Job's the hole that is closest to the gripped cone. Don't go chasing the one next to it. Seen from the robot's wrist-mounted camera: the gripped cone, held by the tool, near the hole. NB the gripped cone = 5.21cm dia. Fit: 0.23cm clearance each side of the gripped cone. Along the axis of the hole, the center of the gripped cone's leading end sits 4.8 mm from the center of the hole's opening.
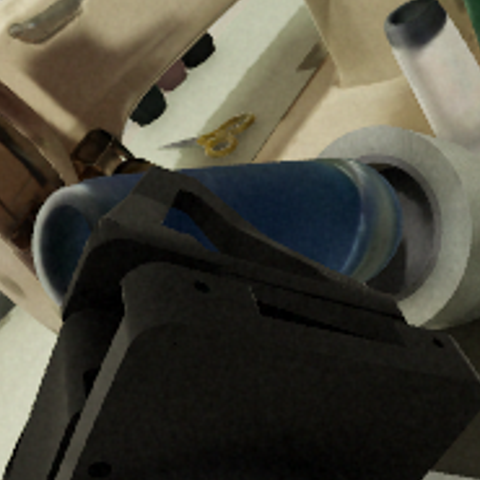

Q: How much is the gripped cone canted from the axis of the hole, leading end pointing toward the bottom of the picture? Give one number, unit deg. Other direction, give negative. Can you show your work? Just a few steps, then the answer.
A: Leading end at (353, 221)
50 mm back along its center line: (284, 228)
If it were straight, that would be at (278, 218)
The difference has a component of 9.8 px toward the bottom of the picture
At about 2.81 px/mm, that's 9.8 / 2.81 = 3.5 mm
Its rear end leans asin(3.5 / 50) = 4° that way, so its leading end points toward the top of the picture
Final answer: -4
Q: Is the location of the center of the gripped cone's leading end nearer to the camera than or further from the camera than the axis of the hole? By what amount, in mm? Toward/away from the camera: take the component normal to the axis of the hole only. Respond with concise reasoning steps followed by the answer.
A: Leading end at (353, 221), hole at (373, 230)
Gap along the axis ≈ 4.8 mm
Pushed straight in, it lands at (359, 221)
Its miss has a component of 14.2 px further from the camera
Scale that way ≈ 2.03 px/mm
Offset = 14.2 / 2.03 = 7.0 mm
Final answer: 7.0 mm further
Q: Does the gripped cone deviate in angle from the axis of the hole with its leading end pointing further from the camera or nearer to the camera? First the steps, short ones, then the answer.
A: If it were straight, the gripped cone would be seen about 32° from end-on
It's seen about 30° from end-on
Its rear end leans 32 - 30 = 2° nearer to the camera, so its leading end points further from the camera
Final answer: Further
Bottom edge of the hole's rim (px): (371, 298)
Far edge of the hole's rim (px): (317, 228)
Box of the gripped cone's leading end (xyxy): [307, 165, 403, 276]
